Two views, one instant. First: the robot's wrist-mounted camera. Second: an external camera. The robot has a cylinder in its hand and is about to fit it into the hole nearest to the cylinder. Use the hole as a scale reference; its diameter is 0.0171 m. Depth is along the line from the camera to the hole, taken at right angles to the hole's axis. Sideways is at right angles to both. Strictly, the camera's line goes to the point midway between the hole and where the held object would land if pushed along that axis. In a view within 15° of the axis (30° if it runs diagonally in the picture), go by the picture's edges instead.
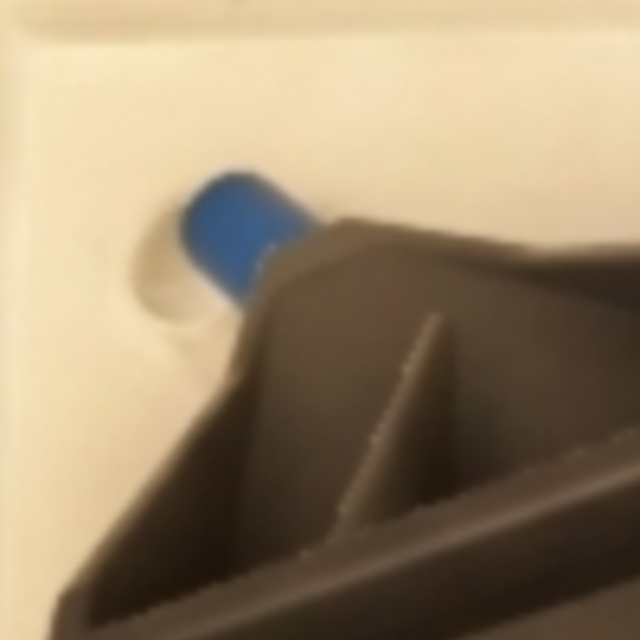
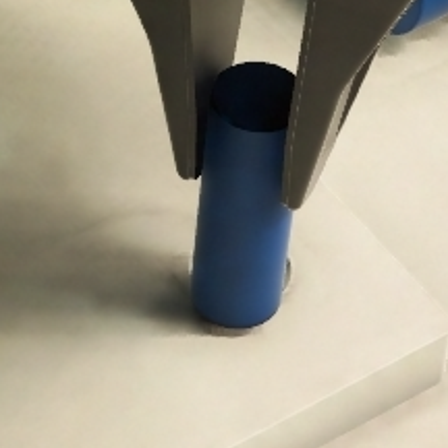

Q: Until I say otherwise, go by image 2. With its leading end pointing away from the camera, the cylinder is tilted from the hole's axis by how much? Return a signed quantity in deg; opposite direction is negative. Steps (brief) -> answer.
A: If it were straight, the cylinder would be seen about 40° from end-on
It's seen about 40° from end-on
Its tail end leans 40 - 40 = 0°
Answer: 0
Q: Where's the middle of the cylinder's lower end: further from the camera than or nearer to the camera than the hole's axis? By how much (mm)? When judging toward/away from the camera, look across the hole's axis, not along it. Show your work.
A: Image 2: leading end at (235, 295), hole at (240, 267)
Image 1: leading end at (234, 225), hole at (192, 264)
Let g be the gap along the axis, d the offset away from image 2's camera, and s the offset to the right in image 2
s ≈ -0.4 mm
In image 2 it looks -4.8 mm out along the axis: 0.65 g + 0.76 d = -4.8
In image 1 it looks -7.6 mm across the axis (down is positive): 1.0 d + 0.08 s = -7.6
Solving: g = 1.5 mm, d = -7.6 mm
Answer: 7.6 mm nearer
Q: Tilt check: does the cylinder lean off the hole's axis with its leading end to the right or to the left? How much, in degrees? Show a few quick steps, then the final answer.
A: Leading end at (235, 295)
30 mm back along its center line: (249, 176)
If it were straight, that would be at (245, 176)
The difference has a component of 4.4 px to the right
At about 6.21 px/mm, that's 4.4 / 6.21 = 0.7 mm
Its tail end leans asin(0.7 / 30) = 1° that way, so its leading end points to the left
Answer: 1 degree left
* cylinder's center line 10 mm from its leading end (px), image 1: (263, 249)
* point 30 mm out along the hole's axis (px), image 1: (286, 351)
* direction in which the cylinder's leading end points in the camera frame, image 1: [-0.39, -0.23, 0.89]
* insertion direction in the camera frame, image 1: [-0.41, -0.24, 0.88]
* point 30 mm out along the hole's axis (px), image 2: (249, 149)
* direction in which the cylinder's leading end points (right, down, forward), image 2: [-0.08, 0.66, 0.75]
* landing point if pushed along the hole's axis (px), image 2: (235, 301)
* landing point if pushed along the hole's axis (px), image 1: (229, 221)
